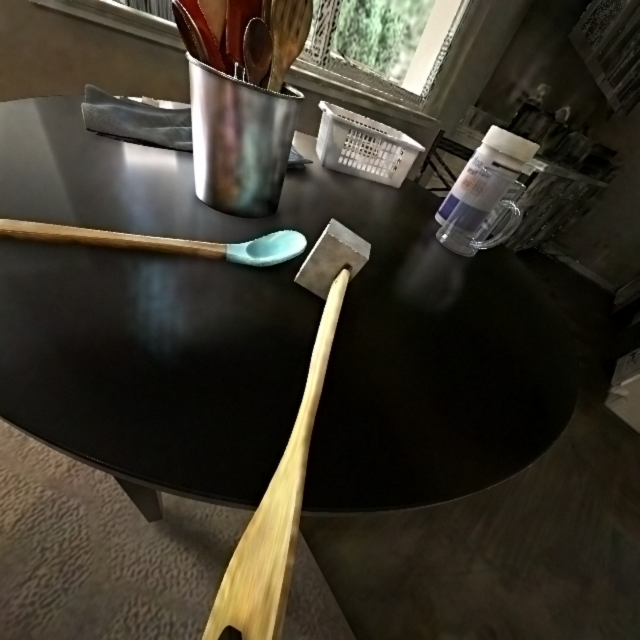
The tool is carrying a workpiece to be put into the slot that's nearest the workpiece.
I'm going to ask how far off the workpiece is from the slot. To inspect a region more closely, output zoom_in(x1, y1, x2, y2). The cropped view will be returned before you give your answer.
zoom_in(300, 220, 400, 320)
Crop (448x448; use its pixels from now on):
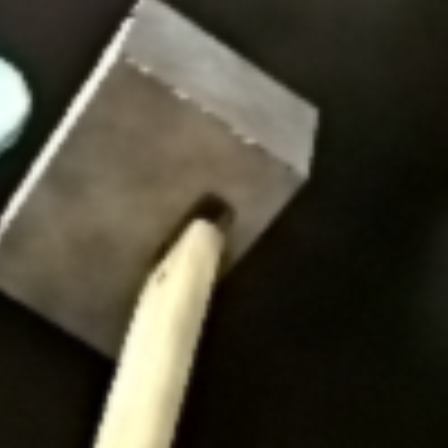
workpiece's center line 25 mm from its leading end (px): (170, 316)
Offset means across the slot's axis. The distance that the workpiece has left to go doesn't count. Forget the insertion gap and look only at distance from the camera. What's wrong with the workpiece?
Too far from the camera.
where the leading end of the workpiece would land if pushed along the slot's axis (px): (185, 256)
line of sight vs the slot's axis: 32°
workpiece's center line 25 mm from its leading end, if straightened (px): (168, 315)
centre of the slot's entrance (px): (192, 239)
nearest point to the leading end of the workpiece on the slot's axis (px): (191, 242)
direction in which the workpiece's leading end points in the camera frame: [0.20, -0.65, 0.73]
